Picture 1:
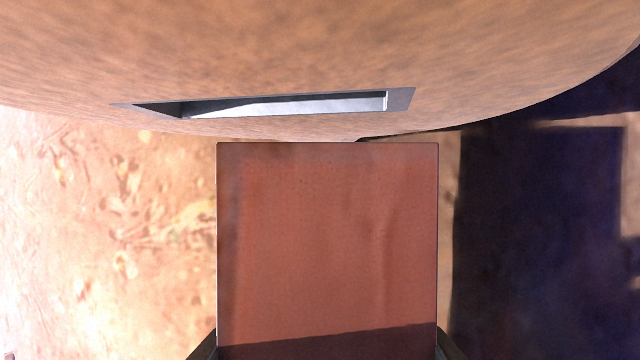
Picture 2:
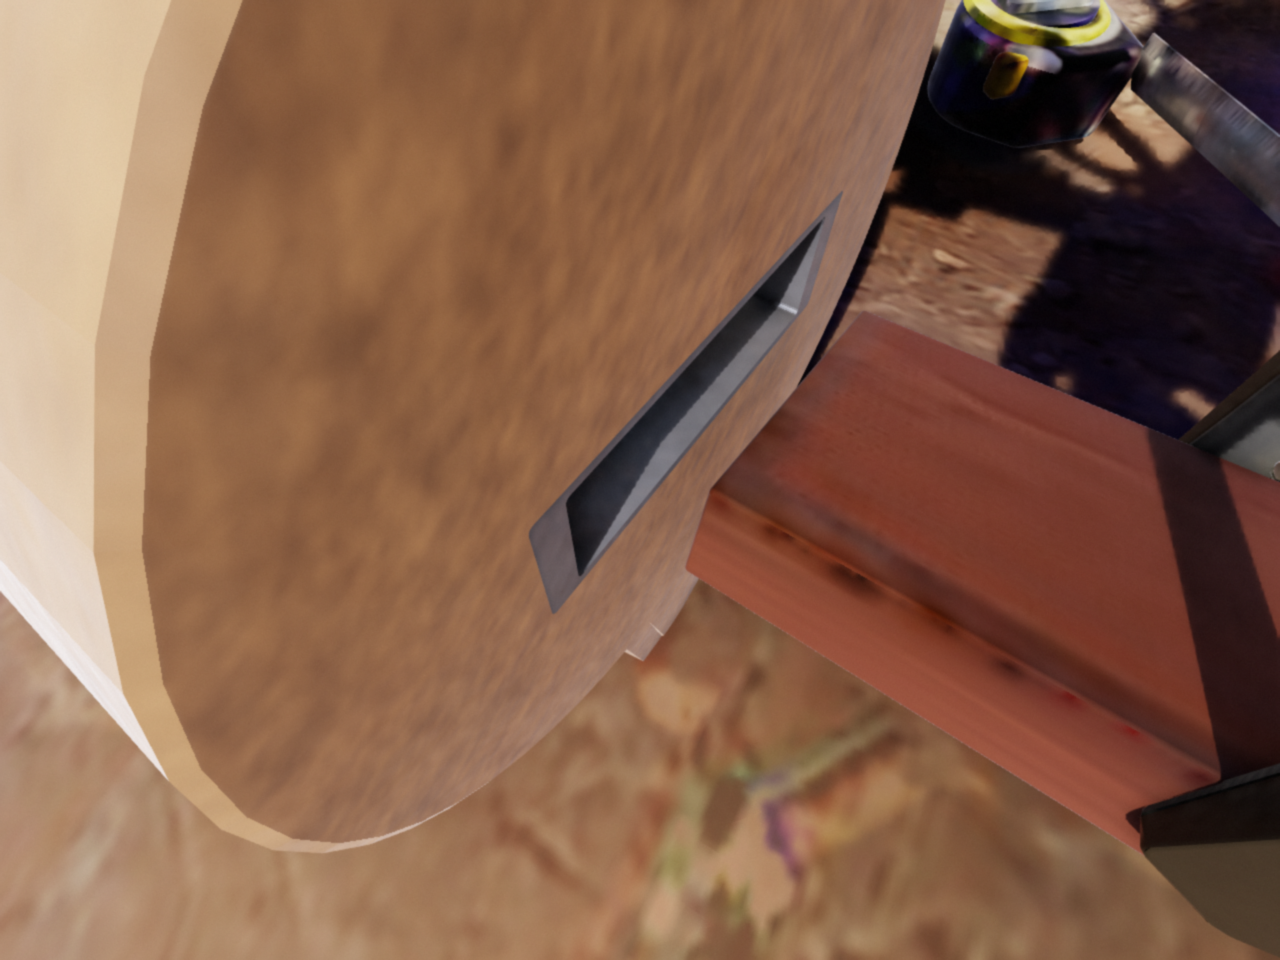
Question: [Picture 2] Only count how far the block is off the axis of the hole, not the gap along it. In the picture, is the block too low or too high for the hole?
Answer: It's too low in the picture.
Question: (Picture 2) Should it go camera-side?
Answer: Yes.
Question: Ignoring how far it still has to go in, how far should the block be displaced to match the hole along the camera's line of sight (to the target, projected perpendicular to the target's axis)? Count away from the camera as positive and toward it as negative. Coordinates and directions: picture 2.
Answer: -22 mm
